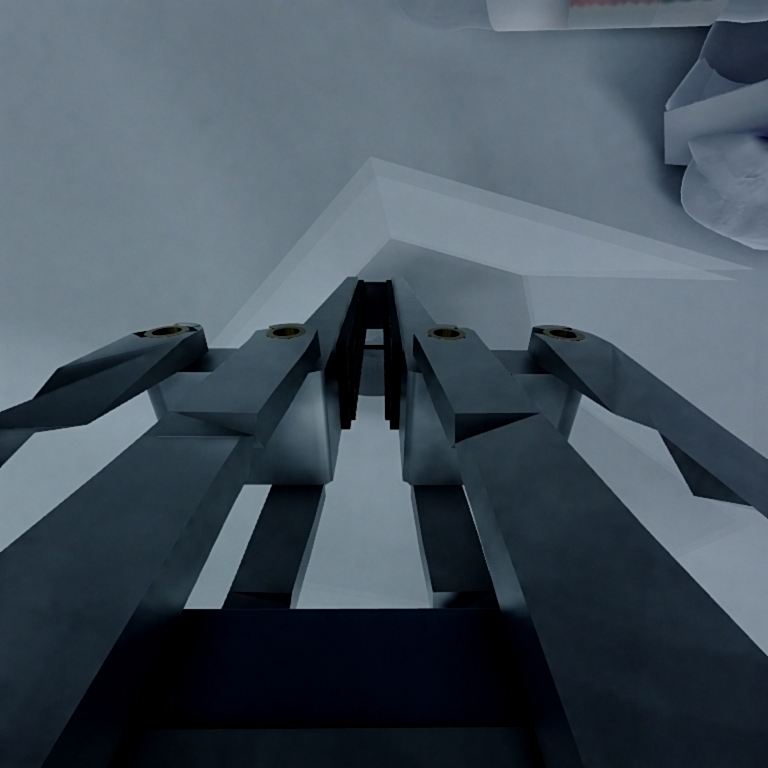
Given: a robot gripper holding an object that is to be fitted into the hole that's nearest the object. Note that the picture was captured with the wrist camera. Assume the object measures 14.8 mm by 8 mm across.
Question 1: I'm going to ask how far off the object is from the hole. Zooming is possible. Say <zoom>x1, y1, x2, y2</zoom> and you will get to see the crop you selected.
<zoom>320, 260, 430, 370</zoom>
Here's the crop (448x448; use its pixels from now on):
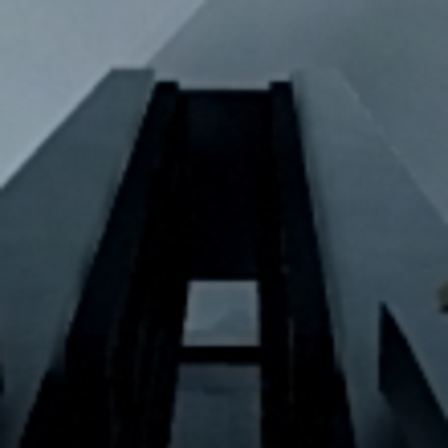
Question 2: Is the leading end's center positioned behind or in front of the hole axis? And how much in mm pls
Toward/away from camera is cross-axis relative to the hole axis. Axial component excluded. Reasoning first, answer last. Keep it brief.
Leading end at [225, 280], hole at [225, 355]
Gap along the axis ≈ 7.1 mm
Pushed straight in, it lands at [226, 348]
Its miss has a component of 6.8 px away from the viewer
Scale that way ≈ 2.03 px/mm
Offset = 6.8 / 2.03 = 3.3 mm
So: behind, 3.3 mm
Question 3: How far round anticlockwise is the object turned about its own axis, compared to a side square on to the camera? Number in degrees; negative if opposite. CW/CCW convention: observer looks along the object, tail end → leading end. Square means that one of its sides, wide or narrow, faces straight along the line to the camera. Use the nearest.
-1
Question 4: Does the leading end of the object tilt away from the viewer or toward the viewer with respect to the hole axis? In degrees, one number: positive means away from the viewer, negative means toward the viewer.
-11
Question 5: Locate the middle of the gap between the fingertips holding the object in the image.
[224, 190]
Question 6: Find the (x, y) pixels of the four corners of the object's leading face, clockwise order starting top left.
[152, 279], [296, 279], [294, 281], [157, 281]
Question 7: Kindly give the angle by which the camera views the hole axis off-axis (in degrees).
78 deg
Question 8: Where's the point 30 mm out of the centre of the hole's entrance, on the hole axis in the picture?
[221, 47]
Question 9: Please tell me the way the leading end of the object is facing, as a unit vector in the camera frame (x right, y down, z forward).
[0.00, 0.99, 0.14]
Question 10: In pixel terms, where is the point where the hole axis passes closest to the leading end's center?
[224, 285]
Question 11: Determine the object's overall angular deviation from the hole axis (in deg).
11 deg
